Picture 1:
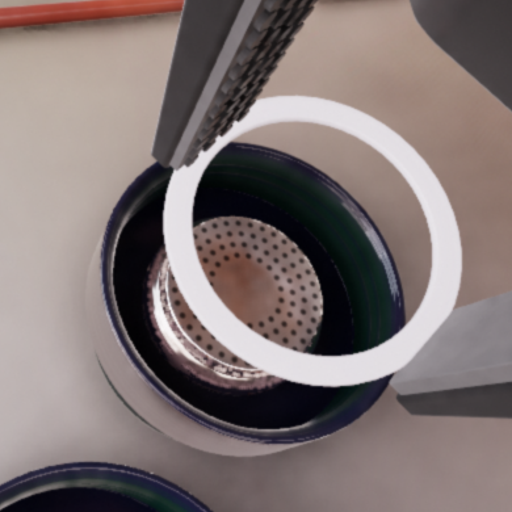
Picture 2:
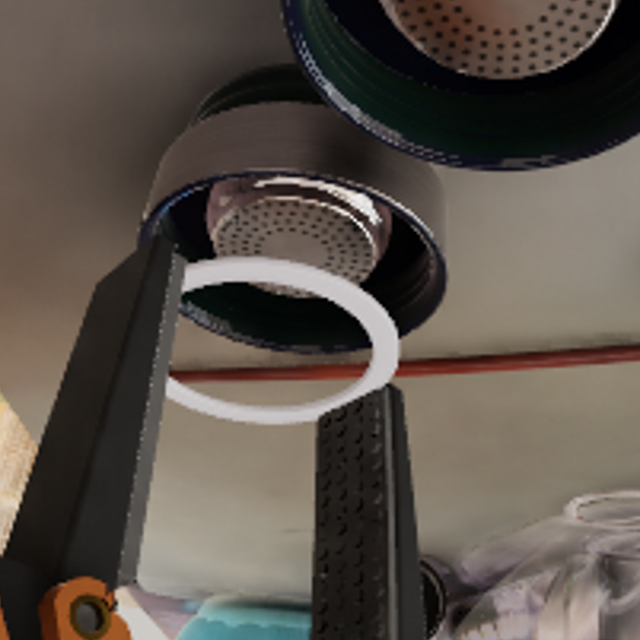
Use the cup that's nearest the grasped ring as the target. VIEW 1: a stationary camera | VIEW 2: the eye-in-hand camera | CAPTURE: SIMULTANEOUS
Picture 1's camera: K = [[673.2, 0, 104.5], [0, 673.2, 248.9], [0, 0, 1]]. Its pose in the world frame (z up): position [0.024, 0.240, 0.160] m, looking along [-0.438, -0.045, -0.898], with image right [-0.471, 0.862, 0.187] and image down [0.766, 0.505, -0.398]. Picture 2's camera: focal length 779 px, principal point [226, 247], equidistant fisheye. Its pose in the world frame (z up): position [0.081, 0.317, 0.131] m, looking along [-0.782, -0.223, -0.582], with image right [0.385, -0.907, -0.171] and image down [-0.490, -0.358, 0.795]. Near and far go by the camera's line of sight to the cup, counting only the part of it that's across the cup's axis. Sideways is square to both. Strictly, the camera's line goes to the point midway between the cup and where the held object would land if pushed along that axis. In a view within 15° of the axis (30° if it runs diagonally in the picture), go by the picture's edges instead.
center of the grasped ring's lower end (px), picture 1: [312, 233]
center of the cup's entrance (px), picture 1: [258, 278]
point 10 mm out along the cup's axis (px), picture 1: [278, 260]
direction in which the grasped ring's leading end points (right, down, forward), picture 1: [-0.11, 0.32, 0.94]
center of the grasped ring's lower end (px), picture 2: [258, 348]
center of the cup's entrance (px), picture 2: [289, 278]
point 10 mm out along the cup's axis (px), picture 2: [283, 316]
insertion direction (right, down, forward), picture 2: [0.17, -0.79, 0.58]
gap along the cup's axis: 16 mm
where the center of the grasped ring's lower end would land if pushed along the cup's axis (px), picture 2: [269, 285]
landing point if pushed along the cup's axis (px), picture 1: [277, 264]

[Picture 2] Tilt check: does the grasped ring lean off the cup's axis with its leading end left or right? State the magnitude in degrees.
left, 4°

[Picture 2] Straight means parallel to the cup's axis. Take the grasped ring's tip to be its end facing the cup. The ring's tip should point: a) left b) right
b

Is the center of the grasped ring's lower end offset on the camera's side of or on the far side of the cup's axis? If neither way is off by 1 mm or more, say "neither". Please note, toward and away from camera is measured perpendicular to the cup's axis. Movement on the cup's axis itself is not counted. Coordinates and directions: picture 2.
far side

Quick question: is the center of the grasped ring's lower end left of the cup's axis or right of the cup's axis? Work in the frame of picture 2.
left

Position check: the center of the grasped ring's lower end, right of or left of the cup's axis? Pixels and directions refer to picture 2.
left

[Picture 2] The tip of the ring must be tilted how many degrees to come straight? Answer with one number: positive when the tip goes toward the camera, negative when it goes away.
+6°

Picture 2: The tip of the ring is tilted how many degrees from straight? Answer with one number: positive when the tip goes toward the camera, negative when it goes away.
-6°
